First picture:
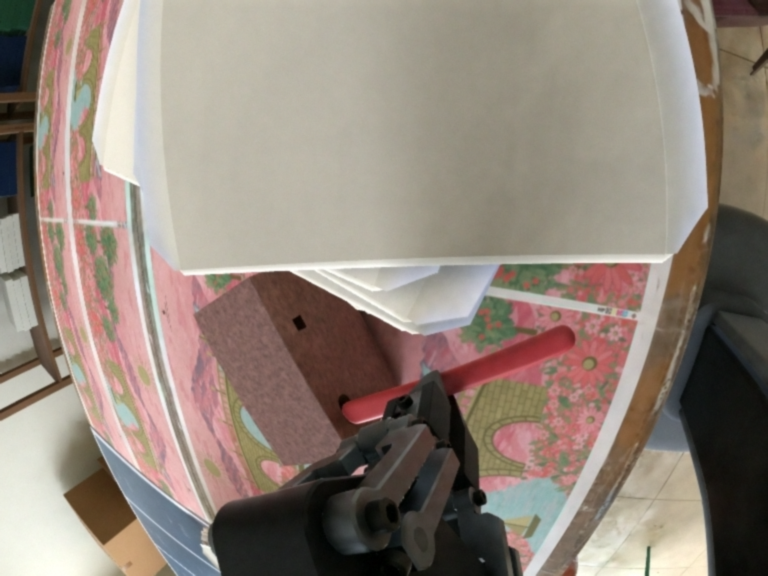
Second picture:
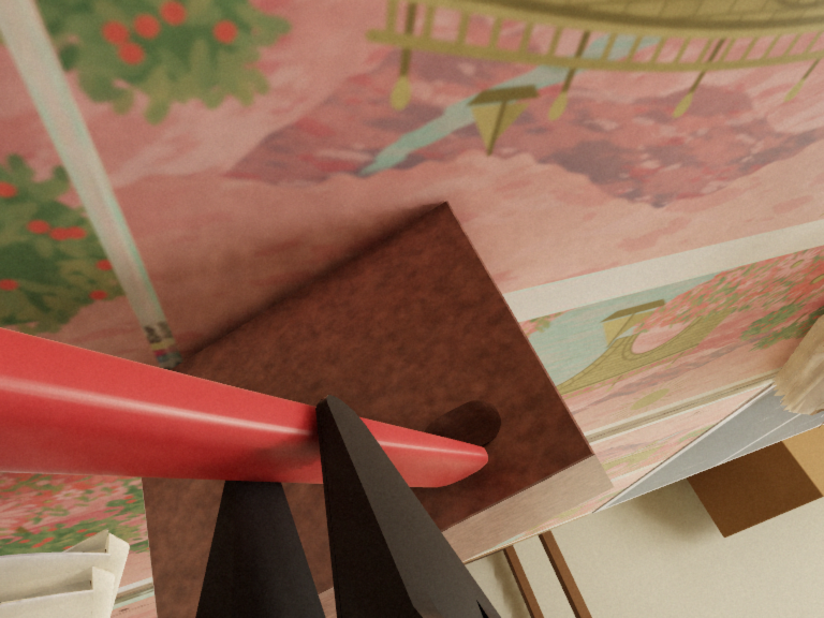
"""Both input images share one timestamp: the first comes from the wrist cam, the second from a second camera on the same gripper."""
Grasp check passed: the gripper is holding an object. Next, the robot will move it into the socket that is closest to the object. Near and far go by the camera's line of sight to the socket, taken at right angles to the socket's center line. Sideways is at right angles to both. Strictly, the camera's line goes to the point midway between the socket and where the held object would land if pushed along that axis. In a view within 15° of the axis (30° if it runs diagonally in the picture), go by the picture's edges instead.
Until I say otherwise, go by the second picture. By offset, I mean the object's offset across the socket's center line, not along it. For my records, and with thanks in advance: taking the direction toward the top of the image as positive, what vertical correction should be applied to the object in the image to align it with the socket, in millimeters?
+7 mm

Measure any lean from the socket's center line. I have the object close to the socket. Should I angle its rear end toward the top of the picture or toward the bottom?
Top

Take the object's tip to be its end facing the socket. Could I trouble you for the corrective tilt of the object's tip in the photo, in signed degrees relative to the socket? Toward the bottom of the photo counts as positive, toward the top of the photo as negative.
+5.9°

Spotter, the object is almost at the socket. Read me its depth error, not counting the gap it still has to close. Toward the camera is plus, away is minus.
+7 mm
